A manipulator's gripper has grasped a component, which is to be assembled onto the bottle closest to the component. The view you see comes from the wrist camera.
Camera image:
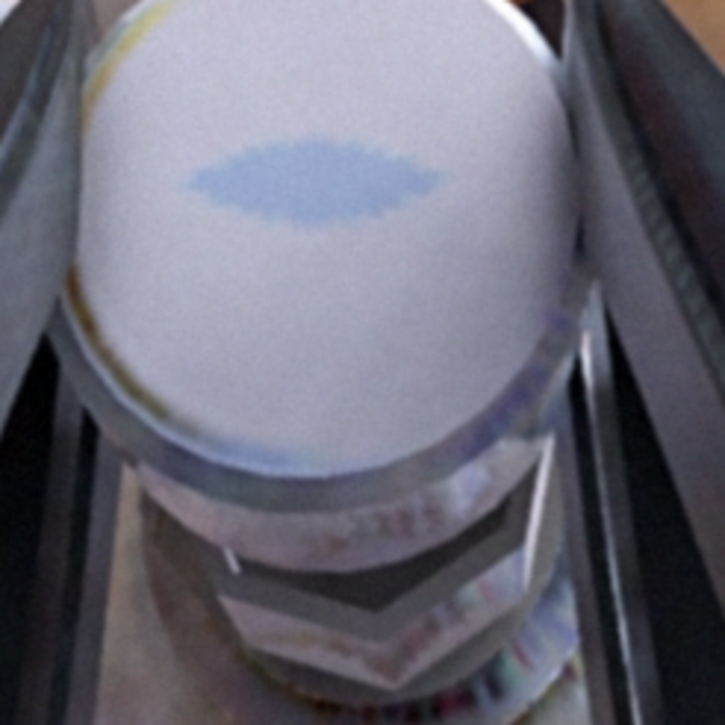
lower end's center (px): (333, 284)
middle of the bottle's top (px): (356, 401)
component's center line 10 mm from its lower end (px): (323, 232)
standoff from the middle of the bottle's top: 6 mm
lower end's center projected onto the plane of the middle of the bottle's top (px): (341, 319)
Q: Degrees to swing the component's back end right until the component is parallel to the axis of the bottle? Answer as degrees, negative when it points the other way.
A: 0
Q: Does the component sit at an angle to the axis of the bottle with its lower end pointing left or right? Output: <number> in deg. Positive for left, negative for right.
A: 0
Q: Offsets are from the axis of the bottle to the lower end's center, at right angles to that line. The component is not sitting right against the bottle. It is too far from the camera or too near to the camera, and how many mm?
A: Too far from the camera, by 5 mm.
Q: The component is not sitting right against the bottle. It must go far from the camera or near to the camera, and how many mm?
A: Near to the camera, by 5 mm.
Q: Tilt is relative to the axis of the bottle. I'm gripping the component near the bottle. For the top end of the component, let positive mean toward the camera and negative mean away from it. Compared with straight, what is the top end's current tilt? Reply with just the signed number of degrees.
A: 5
